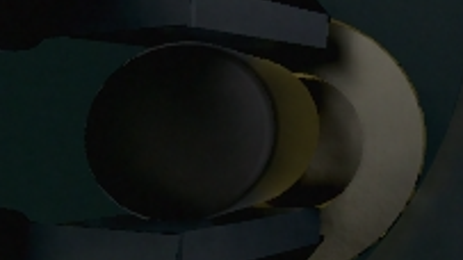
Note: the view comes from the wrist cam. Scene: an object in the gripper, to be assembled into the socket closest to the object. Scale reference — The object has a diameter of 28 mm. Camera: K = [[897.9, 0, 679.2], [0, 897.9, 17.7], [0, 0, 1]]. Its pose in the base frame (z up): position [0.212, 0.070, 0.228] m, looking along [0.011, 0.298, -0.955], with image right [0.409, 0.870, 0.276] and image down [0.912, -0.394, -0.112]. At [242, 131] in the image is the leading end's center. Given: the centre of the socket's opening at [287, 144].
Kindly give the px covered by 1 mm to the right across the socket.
5.4
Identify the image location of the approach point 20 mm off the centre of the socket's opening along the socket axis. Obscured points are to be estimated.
[271, 147]
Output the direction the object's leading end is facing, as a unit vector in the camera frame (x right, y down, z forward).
[-0.19, 0.12, 0.97]
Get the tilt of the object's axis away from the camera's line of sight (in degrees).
14.7
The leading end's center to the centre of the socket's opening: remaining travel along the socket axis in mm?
Can't tell exactly when looking along the axis: about 0 to 17 mm. A side view would settle it.
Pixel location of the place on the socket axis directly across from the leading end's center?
[281, 145]
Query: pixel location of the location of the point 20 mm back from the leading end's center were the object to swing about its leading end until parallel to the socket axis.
[220, 131]
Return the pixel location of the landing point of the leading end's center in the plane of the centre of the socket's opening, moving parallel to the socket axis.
[250, 130]
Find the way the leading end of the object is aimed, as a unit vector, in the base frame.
[0.04, 0.08, -1.00]
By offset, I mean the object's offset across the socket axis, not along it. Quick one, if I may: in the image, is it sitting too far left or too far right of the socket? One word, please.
left
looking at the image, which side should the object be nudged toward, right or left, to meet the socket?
right
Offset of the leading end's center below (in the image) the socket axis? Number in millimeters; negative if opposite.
-3
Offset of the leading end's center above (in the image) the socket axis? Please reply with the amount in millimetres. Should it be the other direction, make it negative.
3
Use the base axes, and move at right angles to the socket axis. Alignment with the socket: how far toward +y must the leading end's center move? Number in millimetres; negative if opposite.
5
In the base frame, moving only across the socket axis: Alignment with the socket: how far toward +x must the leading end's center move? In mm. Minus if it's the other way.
6
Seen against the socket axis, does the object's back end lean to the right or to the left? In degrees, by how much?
5.0° left
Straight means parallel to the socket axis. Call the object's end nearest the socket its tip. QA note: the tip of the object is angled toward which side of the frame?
Right
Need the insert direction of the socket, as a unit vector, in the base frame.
[0.00, 0.00, -1.00]
